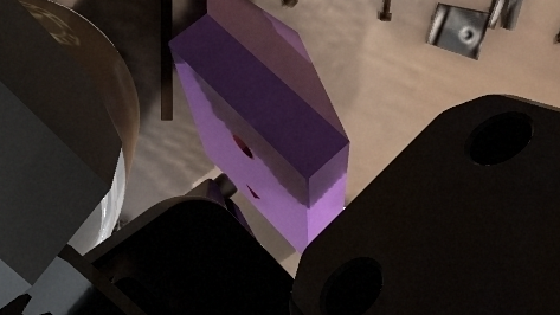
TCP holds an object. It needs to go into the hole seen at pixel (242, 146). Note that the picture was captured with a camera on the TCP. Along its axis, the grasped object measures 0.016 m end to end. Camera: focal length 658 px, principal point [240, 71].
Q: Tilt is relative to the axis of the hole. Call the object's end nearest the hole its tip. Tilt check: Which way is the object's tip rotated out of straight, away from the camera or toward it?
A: The tip is rotated 12.4° toward the camera.
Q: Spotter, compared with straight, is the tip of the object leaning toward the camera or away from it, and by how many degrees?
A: Toward the camera, 12.4°
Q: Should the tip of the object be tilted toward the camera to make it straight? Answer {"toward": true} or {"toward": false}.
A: {"toward": false}
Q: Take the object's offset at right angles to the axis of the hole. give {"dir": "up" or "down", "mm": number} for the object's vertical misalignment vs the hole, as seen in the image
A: {"dir": "down", "mm": 5.4}
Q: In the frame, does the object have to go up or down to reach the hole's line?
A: It has to go up in the frame.
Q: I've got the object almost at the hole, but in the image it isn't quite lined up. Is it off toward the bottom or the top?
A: bottom
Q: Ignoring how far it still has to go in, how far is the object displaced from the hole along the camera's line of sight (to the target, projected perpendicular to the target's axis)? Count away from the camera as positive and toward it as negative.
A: -15.7 mm
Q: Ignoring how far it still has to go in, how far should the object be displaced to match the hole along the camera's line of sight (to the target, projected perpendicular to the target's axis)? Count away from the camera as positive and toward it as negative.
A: +15.7 mm
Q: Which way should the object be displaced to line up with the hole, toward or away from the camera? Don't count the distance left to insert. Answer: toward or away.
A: away
